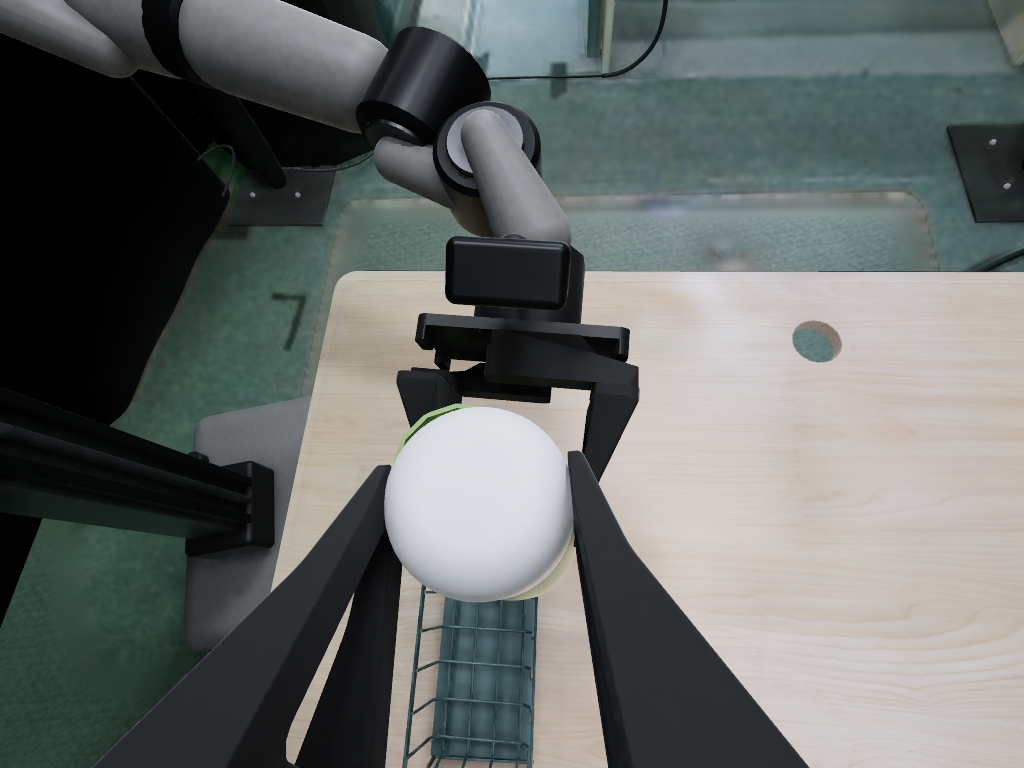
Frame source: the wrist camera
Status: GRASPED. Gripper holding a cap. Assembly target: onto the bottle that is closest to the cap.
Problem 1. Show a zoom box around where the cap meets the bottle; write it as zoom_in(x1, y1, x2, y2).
zoom_in(310, 310, 700, 700)
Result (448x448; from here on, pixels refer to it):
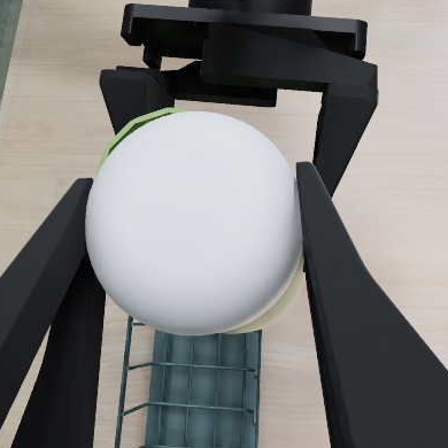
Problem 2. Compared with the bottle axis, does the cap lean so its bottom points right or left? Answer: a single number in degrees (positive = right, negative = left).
0
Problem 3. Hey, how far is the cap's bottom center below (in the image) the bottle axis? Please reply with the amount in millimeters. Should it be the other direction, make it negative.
+12.9
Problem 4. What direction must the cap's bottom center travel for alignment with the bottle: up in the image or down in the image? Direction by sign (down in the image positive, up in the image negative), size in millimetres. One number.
-12.9
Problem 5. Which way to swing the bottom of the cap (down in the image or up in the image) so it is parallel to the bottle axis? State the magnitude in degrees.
Down, 1°
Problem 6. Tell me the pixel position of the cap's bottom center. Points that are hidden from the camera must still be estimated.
[207, 230]
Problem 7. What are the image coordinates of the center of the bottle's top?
[169, 179]
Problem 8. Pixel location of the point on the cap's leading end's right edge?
[303, 229]
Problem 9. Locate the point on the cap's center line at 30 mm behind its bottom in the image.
[185, 208]
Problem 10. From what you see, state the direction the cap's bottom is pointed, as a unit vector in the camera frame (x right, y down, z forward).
[0.09, 0.35, 0.93]
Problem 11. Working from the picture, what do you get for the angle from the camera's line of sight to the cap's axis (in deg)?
11°
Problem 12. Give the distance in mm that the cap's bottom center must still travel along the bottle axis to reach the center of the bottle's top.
5.1 mm
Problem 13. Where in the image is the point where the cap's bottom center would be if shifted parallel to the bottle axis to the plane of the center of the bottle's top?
[210, 233]
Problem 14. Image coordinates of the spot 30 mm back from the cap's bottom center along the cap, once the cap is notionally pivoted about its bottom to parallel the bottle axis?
[186, 206]
